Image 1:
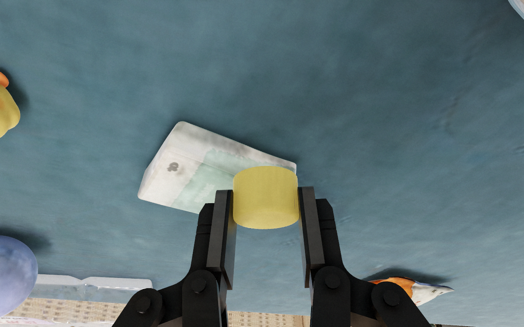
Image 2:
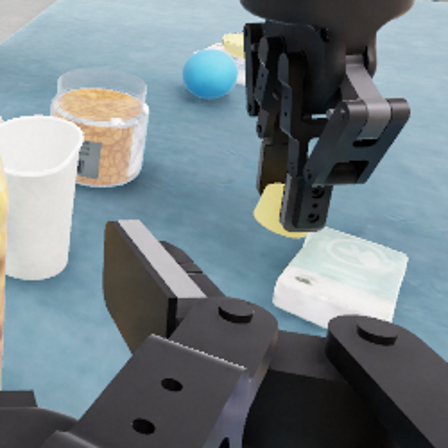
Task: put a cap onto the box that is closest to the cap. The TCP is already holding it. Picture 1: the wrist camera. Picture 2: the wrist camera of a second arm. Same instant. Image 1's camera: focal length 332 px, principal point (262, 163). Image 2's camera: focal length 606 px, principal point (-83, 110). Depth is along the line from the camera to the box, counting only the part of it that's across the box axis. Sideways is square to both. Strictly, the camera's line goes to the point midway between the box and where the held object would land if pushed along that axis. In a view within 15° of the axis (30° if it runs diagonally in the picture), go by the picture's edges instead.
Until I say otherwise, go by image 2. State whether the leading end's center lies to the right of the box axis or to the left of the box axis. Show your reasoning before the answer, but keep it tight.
Leading end at (280, 222), box at (346, 265)
Gap along the axis ≈ 7.7 mm
Pushed straight on, it lands at (277, 233)
Its miss has a component of 75.4 px left
Scale that way ≈ 2.06 px/mm
Offset = 75.4 / 2.06 = 36.6 mm
Final answer: left

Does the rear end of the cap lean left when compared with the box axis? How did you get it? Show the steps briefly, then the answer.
Leading end at (280, 222)
10 mm back along its center line: (286, 209)
If it were straight, that would be at (283, 209)
The difference has a component of 2.9 px right
At about 1.96 px/mm, that's 2.9 / 1.96 = 1.5 mm
Its rear end leans asin(1.5 / 10) = 9° that way, so its leading end points left
Final answer: no

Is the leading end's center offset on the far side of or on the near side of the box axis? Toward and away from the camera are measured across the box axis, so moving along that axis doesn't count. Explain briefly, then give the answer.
Image 2: leading end at (280, 222), box at (346, 265)
Image 1: leading end at (265, 179), box at (215, 196)
Let g be the gap along the axis, d the offset away from image 2's camera, and s the offset to the right in image 2
s ≈ -36.6 mm
In image 2 it looks 11.9 mm out along the axis: 0.84 g + 0.54 d + 0.03 s = 11.9
In image 1 it looks 22.5 mm across the axis (right is positive): 0.95 d - 0.3 s = 22.5
Solving: g = 7.7 mm, d = 12.1 mm
Final answer: far side
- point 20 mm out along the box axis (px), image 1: (212, 230)
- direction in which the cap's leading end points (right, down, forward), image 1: [-0.02, -0.89, 0.45]
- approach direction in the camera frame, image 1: [-0.02, -0.80, 0.60]
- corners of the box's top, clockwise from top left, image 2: (313, 221), (410, 253), (388, 322), (279, 278)
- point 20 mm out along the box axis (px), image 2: (355, 236)
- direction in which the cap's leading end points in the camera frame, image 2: [-0.14, 0.89, 0.43]
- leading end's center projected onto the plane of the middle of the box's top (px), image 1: (264, 166)
